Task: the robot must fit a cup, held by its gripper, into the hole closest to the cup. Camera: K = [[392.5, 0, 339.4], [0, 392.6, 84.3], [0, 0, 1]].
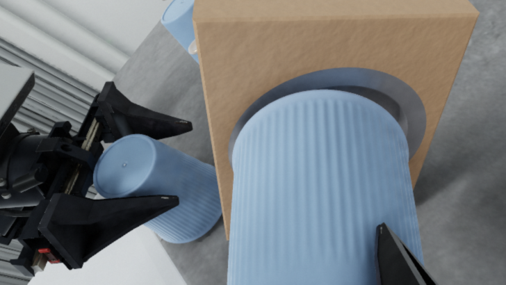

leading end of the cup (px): (321, 163)
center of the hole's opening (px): (331, 146)
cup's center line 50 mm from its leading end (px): (326, 253)
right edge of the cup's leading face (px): (407, 147)
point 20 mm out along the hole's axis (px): (339, 176)
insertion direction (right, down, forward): [-0.21, -0.64, 0.74]
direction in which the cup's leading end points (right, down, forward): [-0.07, -0.51, 0.86]
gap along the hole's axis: 19.9 mm
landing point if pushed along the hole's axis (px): (315, 132)

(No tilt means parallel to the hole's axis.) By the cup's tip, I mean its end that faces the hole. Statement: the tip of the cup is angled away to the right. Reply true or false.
true

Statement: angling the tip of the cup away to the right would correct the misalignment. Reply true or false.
false

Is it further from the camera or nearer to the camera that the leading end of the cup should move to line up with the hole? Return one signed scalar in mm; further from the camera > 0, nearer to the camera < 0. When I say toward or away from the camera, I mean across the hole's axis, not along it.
14.0

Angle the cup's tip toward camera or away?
toward

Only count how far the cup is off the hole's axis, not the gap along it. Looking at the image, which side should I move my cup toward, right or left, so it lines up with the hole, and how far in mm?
Right, 6.9 mm
